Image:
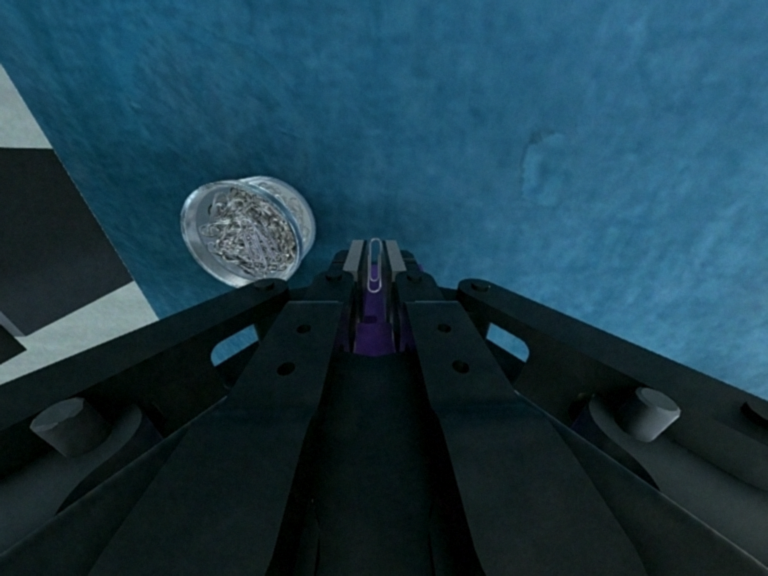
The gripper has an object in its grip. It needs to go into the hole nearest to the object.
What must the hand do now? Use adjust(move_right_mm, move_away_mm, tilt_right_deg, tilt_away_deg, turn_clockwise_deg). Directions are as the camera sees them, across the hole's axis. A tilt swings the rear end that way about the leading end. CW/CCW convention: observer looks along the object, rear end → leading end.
adjust(-5.8, -14.9, -2, -9, 15)
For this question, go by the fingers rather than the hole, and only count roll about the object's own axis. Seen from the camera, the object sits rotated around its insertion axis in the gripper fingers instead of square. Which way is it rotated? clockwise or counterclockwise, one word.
counterclockwise
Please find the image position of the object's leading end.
[374, 292]
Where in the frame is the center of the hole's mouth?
[363, 319]
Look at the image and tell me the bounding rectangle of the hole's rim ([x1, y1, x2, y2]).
[350, 315, 377, 323]
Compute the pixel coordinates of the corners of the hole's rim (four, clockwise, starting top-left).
[351, 315], [377, 315], [377, 323], [350, 323]
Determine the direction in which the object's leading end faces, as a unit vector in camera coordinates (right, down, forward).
[-0.02, 0.93, 0.36]
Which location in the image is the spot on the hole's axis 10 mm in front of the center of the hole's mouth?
[363, 302]
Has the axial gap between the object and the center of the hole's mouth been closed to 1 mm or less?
No
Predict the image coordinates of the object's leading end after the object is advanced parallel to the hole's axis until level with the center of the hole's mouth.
[374, 302]
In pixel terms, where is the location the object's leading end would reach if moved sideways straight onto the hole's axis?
[363, 308]
